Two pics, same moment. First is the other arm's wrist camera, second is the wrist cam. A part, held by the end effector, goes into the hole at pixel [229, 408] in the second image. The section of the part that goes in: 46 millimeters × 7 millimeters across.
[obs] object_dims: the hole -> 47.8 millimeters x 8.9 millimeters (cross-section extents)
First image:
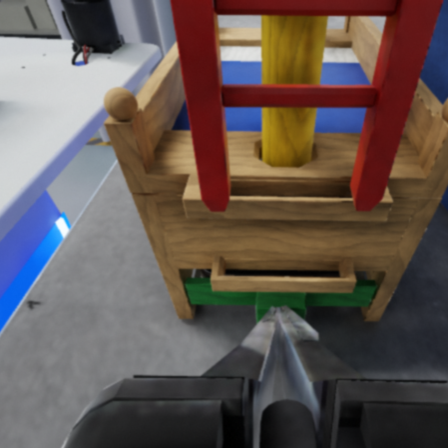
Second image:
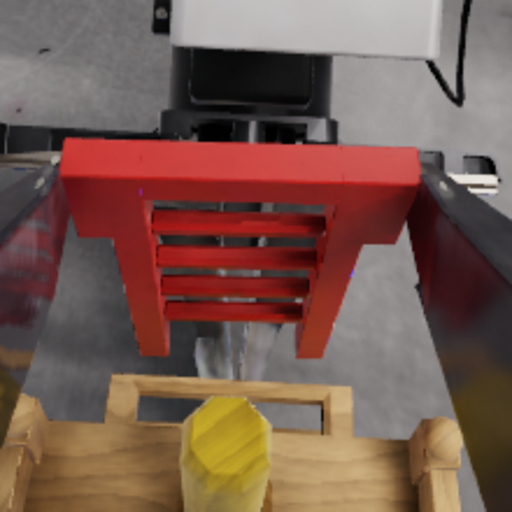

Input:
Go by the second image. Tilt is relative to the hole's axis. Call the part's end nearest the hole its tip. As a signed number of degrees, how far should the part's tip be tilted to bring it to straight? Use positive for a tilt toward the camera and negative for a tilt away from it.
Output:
+4.2°
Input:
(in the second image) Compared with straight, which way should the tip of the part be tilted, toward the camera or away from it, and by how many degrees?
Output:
Toward the camera, 4.2°
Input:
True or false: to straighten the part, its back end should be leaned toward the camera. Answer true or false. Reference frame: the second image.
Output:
false
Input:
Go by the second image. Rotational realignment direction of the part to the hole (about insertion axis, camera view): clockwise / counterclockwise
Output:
clockwise
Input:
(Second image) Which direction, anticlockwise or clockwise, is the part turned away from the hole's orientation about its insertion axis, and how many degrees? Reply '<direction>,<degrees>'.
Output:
anticlockwise,1.9
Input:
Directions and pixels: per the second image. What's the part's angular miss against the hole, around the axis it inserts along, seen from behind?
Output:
1.9 degrees counterclockwise
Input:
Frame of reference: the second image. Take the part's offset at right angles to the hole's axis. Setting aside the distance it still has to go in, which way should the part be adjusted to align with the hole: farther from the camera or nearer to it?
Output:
Nearer
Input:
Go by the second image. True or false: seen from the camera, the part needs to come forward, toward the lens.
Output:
True
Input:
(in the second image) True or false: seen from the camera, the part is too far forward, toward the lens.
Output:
False
